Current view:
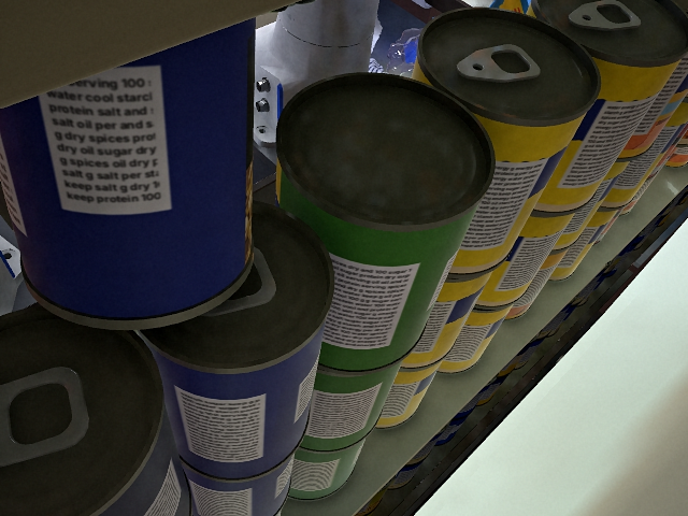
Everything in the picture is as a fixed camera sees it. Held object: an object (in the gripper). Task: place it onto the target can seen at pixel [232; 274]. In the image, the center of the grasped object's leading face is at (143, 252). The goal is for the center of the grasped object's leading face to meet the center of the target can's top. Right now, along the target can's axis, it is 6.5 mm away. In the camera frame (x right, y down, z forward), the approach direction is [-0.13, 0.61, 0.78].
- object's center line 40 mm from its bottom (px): (125, 97)
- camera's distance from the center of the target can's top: 15.7 cm
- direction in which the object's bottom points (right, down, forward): [-0.11, 0.78, 0.61]
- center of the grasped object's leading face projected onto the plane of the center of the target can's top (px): (147, 268)
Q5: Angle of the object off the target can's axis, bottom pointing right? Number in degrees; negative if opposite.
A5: -2
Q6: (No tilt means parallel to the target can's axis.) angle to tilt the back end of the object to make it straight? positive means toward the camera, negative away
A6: +14°
